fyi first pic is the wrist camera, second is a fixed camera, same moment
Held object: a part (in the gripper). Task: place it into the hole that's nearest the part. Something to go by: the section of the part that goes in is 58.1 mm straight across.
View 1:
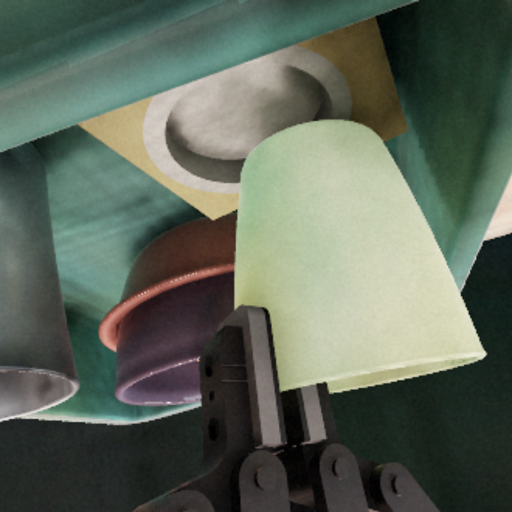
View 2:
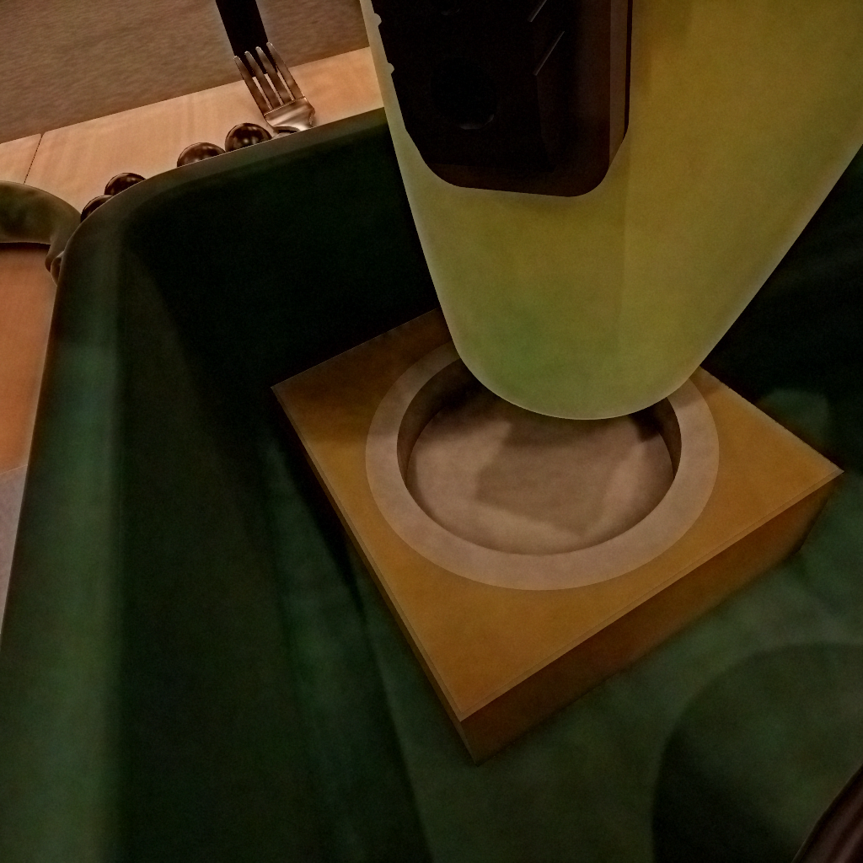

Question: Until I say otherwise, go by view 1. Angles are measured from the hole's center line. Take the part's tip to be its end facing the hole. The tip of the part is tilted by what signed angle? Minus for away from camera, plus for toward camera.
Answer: +5°

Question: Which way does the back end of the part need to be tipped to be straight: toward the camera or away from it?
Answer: The back end needs to be tipped toward the camera.

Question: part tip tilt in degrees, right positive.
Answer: 4

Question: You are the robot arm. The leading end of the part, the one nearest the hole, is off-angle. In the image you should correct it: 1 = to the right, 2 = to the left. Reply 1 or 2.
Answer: 2

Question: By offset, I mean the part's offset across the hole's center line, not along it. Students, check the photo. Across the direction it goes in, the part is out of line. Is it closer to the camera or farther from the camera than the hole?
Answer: Farther

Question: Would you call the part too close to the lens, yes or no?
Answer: No
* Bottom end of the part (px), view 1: (311, 162)
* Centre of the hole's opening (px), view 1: (251, 132)
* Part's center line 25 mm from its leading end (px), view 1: (324, 222)
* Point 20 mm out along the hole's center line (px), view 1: (263, 179)
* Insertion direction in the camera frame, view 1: [-0.24, -0.90, 0.37]
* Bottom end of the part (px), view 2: (572, 331)
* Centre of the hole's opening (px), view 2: (533, 431)
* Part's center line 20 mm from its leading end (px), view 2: (585, 256)
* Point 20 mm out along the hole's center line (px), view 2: (530, 362)
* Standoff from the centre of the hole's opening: 7.7 mm
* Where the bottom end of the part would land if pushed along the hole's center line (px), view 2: (571, 356)
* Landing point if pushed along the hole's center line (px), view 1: (306, 145)

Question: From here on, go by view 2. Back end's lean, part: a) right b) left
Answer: a

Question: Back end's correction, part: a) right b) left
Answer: b
